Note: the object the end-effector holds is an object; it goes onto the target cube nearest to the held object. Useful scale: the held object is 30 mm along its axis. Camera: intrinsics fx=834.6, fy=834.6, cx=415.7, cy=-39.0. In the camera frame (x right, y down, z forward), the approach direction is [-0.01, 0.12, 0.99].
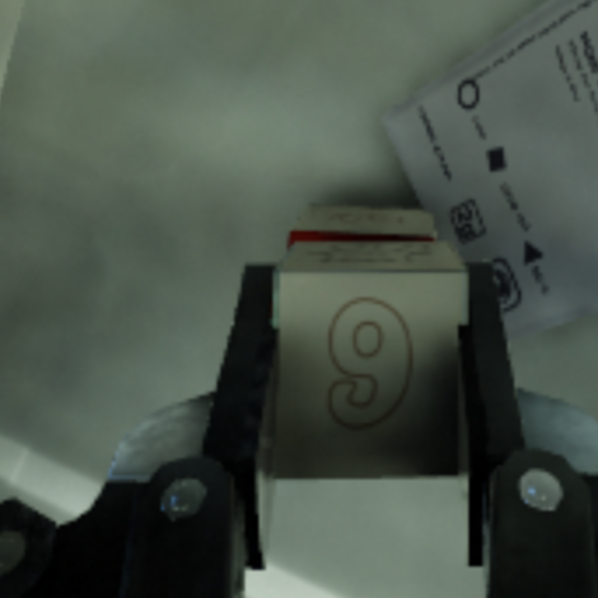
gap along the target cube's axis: 6.8 mm
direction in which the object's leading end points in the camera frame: [-0.04, 0.19, 0.98]
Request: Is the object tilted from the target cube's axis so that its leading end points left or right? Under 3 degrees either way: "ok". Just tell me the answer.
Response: ok
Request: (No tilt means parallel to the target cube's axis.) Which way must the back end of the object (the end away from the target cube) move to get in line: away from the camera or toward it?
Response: Away from the camera
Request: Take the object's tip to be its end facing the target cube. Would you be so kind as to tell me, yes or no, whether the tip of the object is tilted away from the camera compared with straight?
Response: Yes
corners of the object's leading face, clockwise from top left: (293, 241), (452, 241), (453, 409), (288, 411)
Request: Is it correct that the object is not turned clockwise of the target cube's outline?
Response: Yes
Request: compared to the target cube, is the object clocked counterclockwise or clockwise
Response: counterclockwise
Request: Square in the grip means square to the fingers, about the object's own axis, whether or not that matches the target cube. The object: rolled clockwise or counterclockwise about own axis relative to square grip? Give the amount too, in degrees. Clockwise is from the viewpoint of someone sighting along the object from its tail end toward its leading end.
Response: 0 degrees
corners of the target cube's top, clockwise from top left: (287, 229), (437, 235), (431, 395), (279, 390)
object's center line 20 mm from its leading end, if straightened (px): (366, 363)
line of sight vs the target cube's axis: 16 degrees
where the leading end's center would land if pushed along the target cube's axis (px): (373, 313)
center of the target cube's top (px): (358, 311)
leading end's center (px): (372, 324)
